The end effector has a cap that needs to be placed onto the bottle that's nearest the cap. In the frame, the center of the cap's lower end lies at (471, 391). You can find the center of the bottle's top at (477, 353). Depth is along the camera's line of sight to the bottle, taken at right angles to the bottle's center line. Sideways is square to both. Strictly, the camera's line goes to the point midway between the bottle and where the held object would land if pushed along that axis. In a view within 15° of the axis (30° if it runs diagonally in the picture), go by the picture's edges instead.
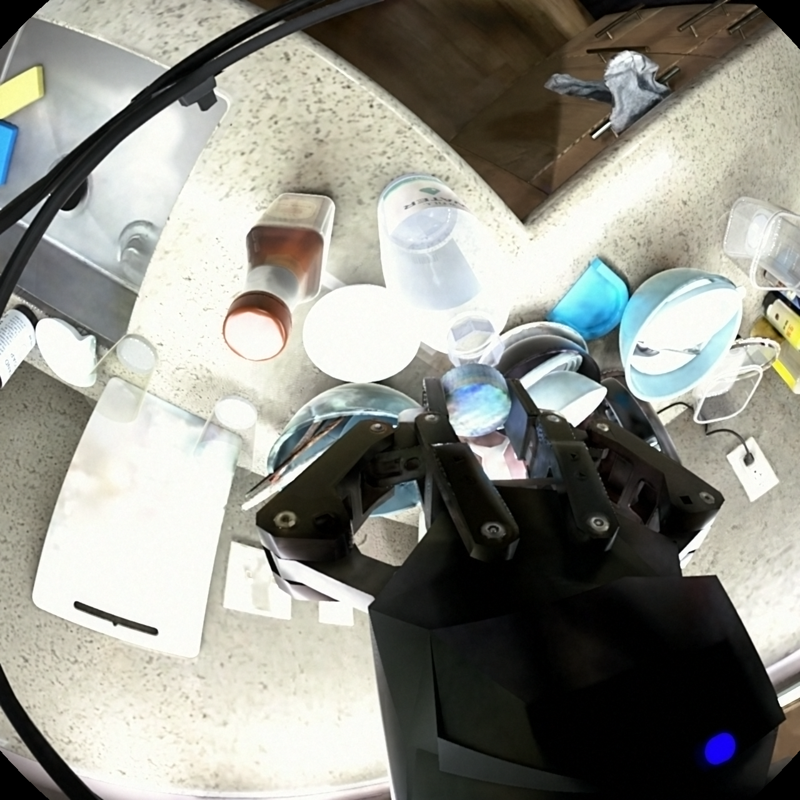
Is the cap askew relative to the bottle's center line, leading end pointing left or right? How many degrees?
4° right
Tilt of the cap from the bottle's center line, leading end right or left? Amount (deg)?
4° right
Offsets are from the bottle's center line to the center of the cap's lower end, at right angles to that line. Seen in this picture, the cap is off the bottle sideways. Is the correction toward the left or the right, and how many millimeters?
Toward the right, 8.8 mm
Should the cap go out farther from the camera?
No
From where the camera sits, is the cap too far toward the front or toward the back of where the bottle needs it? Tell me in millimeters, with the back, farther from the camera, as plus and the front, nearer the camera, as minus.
+6.2 mm
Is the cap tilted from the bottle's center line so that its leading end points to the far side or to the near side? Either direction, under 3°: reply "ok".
Far side
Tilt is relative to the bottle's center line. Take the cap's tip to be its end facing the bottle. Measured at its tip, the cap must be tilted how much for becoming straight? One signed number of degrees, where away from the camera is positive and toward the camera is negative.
-6°
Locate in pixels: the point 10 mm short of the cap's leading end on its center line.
(474, 405)
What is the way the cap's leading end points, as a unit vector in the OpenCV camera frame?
[0.01, -0.66, 0.75]
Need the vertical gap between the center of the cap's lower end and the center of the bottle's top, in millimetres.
16.7
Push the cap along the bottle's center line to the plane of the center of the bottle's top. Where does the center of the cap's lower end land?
(463, 367)
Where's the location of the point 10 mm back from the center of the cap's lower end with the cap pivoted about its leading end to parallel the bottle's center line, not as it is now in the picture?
(476, 407)
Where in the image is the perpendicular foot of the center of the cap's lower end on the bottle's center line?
(486, 376)
